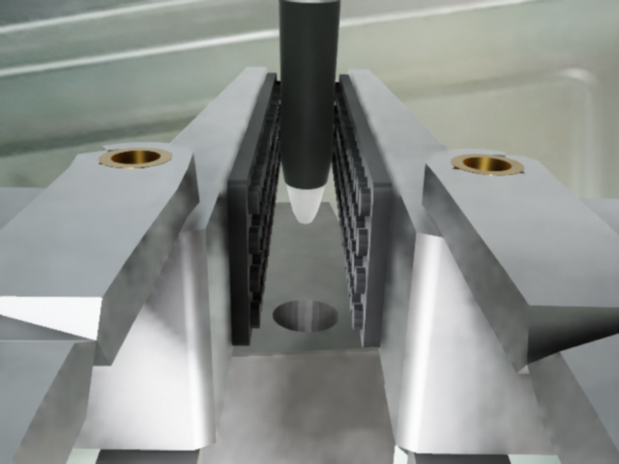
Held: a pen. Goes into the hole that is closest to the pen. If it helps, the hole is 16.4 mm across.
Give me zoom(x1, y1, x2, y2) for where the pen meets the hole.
zoom(140, 50, 490, 400)
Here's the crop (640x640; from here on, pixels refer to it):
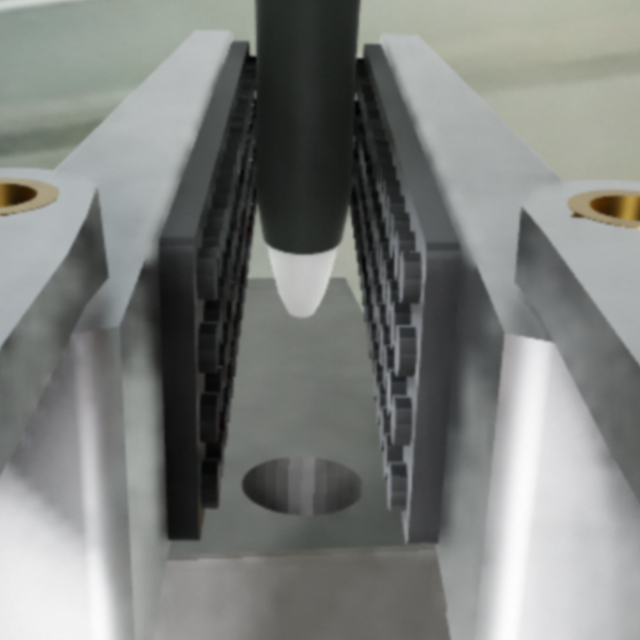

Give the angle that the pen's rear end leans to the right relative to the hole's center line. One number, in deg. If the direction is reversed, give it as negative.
-1

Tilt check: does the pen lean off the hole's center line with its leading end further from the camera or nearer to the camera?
Further

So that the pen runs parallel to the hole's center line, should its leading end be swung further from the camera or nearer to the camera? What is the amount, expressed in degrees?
Nearer, 9°

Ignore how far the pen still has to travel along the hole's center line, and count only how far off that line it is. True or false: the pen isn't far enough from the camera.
True

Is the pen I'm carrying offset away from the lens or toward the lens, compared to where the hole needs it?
It's offset toward the lens.

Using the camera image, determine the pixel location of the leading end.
(301, 311)

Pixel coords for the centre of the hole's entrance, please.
(302, 484)

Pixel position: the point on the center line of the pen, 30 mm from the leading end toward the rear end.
(306, 75)

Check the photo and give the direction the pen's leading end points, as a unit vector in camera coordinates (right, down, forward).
[-0.02, 0.87, 0.49]

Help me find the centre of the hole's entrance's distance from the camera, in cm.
15.2 cm

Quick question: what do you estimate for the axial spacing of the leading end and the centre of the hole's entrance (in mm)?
25.2 mm

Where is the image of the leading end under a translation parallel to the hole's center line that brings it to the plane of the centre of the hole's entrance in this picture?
(295, 491)

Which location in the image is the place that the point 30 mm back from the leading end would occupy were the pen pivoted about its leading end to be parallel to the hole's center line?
(309, 66)
